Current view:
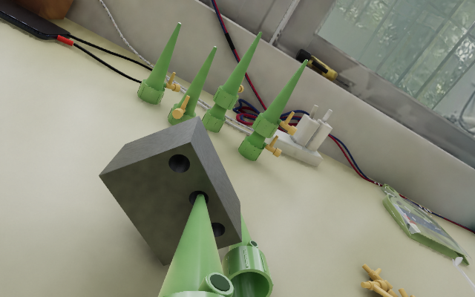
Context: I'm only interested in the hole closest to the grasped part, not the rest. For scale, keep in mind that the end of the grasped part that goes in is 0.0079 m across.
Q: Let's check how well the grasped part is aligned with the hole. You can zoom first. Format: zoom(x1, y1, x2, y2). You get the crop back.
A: zoom(150, 160, 250, 260)
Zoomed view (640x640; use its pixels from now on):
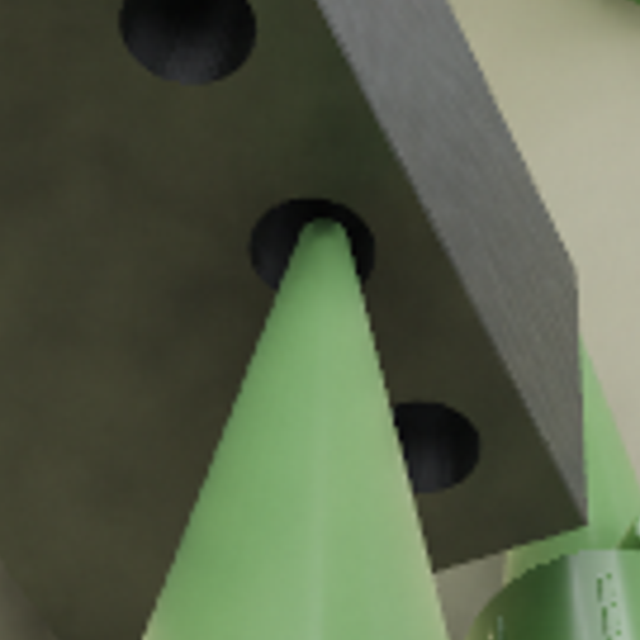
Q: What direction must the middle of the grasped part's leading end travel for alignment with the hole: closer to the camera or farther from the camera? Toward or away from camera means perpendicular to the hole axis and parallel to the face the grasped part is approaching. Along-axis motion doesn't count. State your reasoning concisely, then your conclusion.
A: Leading end at (323, 236), hole at (312, 250)
Gap along the axis ≈ 2.3 mm
Pushed straight in, it lands at (326, 219)
Its miss has a component of 32.5 px closer to the camera
Scale that way ≈ 10.09 px/mm
Offset = 32.5 / 10.09 = 3.2 mm
Answer: Farther
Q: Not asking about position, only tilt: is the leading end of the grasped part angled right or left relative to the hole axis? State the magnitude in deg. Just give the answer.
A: 2° left
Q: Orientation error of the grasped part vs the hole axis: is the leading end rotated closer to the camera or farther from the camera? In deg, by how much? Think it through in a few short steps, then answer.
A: If it were straight, the grasped part would be seen about 36° from end-on
It's seen about 22° from end-on
Its tail end leans 36 - 22 = 14° closer to the camera, so its leading end points farther from the camera
Answer: 14° farther
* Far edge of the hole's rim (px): (303, 301)
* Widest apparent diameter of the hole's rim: 128 px
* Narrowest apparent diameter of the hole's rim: 103 px
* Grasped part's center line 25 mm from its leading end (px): (313, 383)
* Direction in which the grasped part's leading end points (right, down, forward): [-0.10, -0.22, 0.97]
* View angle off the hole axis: 37°
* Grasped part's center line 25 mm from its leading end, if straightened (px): (284, 457)
